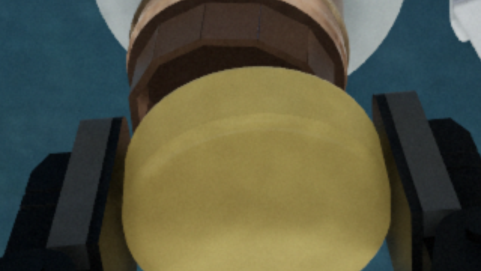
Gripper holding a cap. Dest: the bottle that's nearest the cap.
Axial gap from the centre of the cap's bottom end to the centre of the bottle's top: 0.0105 m
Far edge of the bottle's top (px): (226, 192)
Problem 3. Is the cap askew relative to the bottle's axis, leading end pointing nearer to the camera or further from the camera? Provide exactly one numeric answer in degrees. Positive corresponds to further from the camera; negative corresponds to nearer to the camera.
2
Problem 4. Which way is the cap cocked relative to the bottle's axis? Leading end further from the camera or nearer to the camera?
Further
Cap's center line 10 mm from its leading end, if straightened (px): (250, 210)
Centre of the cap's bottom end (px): (254, 164)
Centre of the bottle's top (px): (232, 120)
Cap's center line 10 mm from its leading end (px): (258, 208)
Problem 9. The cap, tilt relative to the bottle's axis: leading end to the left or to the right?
Left
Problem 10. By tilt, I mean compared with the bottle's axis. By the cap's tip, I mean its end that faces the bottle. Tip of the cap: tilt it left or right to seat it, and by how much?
Right by 6°
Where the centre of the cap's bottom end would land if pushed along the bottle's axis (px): (257, 120)
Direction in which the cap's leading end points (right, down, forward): [-0.11, -0.61, 0.78]
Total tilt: 7 degrees
